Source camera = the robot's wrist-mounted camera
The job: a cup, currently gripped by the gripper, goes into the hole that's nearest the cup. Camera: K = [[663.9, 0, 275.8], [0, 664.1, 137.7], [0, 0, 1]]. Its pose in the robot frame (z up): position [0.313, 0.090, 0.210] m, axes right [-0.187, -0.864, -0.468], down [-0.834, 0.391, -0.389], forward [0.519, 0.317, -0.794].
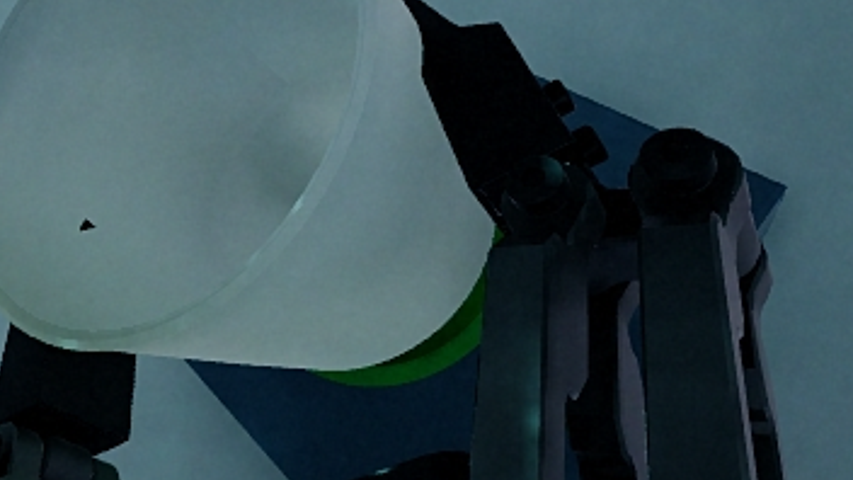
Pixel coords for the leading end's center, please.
[343, 207]
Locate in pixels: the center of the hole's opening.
[369, 223]
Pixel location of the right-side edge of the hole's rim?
[510, 200]
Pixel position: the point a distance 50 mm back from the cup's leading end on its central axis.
[228, 136]
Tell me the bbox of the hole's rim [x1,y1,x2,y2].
[251, 99, 511, 366]
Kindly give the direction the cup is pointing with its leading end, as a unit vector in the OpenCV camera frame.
[0.51, 0.35, 0.79]
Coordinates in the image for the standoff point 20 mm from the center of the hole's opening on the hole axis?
[343, 201]
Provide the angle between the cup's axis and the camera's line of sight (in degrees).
29.7°
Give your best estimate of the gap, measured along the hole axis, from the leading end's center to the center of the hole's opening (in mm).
31.2 mm
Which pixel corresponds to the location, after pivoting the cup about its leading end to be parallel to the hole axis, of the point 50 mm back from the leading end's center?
[238, 125]
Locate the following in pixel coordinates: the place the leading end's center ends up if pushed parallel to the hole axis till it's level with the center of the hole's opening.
[385, 241]
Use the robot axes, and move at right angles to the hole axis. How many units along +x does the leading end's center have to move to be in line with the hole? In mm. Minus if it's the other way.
6.8
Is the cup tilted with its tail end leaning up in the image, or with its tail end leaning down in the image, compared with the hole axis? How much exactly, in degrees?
Down, 2.1°
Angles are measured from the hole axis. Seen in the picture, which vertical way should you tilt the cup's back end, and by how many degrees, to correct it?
Up, 2.1°
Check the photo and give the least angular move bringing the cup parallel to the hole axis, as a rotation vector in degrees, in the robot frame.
[3, 2, 0]
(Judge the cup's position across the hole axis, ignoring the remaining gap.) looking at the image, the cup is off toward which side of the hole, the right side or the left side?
the right side
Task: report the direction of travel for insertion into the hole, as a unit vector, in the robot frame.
[0.00, 0.00, -1.00]
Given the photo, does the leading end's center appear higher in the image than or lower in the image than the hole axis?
Lower
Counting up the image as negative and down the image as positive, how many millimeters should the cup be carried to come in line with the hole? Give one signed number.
-6.1 mm
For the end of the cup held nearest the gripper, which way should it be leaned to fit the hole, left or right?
right
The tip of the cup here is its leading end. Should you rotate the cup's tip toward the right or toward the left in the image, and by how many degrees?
Toward the left, 2.5°
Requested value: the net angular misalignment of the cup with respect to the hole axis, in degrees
3.3°
